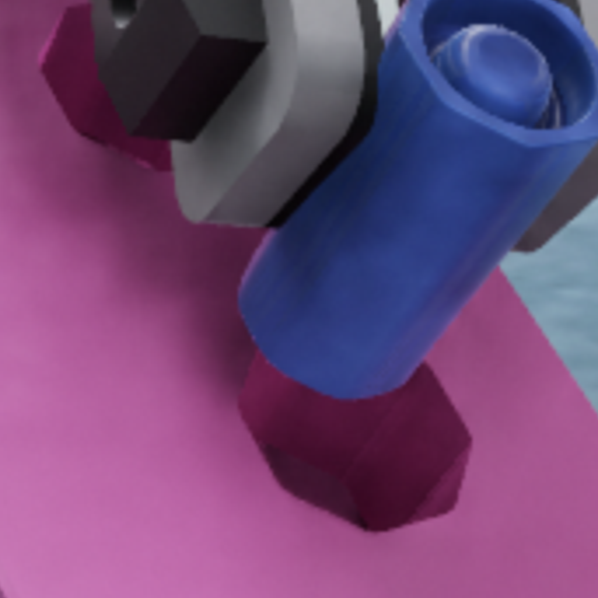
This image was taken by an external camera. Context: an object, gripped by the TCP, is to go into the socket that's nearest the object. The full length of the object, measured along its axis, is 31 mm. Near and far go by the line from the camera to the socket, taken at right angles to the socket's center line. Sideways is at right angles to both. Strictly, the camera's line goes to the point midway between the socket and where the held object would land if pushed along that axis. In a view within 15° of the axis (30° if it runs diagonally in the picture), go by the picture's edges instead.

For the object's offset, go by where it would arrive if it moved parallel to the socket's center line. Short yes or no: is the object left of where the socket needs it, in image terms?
Yes
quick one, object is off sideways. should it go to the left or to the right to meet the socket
to the right
